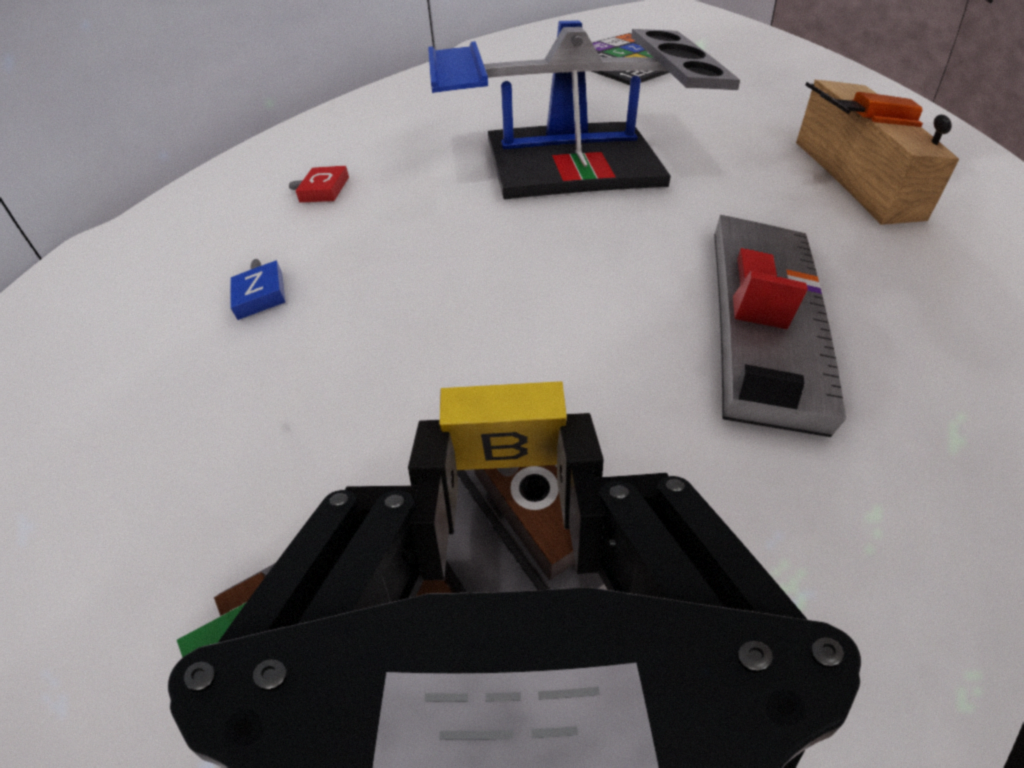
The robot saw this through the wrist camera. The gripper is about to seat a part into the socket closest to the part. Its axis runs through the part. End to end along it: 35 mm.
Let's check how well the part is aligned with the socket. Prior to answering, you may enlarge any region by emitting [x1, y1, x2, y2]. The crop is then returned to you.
[420, 380, 570, 530]
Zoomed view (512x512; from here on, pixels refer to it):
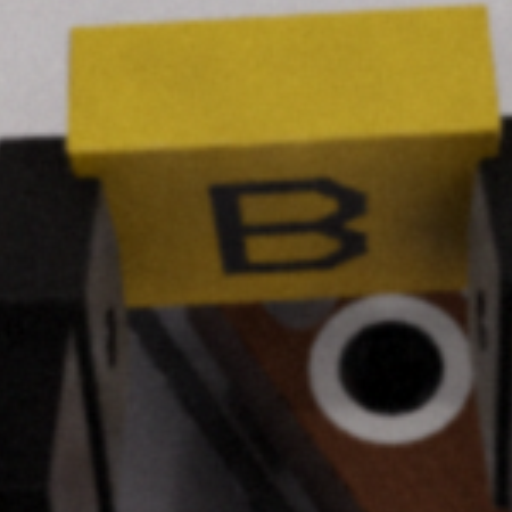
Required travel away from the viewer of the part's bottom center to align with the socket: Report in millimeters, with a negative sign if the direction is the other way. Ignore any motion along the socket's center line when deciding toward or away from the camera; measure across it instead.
1.1
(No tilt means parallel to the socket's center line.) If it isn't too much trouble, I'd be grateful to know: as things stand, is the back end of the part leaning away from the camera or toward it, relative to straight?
Toward
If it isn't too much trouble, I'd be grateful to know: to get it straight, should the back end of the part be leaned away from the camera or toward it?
Away
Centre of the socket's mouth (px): x=391, y=368
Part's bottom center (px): x=300, y=303
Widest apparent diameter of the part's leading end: 67 px
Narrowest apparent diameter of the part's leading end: 61 px
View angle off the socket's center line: 24°
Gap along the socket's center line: 15.3 mm
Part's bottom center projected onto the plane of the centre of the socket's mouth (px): x=307, y=382
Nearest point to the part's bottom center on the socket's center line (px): x=393, y=288
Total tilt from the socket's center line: 3°
